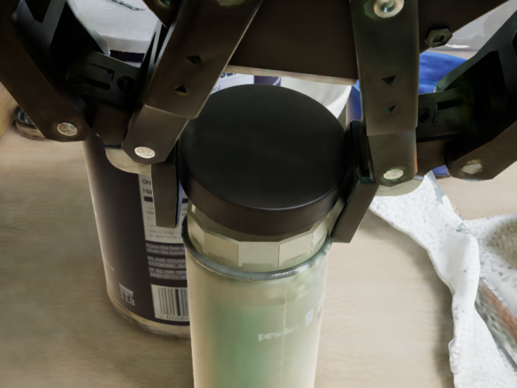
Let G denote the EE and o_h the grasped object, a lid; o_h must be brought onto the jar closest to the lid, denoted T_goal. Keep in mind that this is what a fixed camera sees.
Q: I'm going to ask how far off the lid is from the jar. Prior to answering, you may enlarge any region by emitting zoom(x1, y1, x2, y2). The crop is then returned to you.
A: zoom(80, 50, 360, 330)
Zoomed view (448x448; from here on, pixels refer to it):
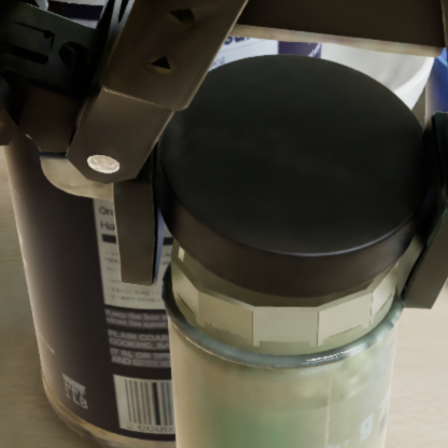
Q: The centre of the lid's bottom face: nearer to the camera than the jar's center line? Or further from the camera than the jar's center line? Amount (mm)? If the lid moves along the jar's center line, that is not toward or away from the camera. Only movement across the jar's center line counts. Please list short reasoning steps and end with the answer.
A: Lower end at [290, 188], jar at [283, 241]
Gap along the axis ≈ 10.3 mm
Pushed straight on, it lands at [289, 233]
Its miss has a component of 7.9 px further from the camera
Scale that way ≈ 2.93 px/mm
Offset = 7.9 / 2.93 = 2.7 mm
=> Further, 2.7 mm
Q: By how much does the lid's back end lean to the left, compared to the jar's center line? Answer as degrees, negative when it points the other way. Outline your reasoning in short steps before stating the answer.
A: Lower end at [290, 188]
10 mm back along its center line: [296, 152]
If it were straight, that would be at [291, 142]
The difference has a component of 5.1 px to the right
At about 5.5 px/mm, that's 5.1 / 5.5 = 0.9 mm
Its back end leans asin(0.9 / 10) = 5° that way, so its lower end points to the left
=> -5
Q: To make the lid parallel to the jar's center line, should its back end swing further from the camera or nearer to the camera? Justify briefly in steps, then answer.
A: If it were straight, the lid would be seen about 58° from end-on
It's seen about 41° from end-on
Its back end leans 58 - 41 = 17° nearer to the camera, so its lower end points further from the camera
=> Further
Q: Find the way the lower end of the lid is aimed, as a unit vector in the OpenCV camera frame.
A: [-0.11, 0.62, 0.78]
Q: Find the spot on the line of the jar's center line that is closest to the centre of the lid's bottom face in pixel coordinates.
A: [284, 196]
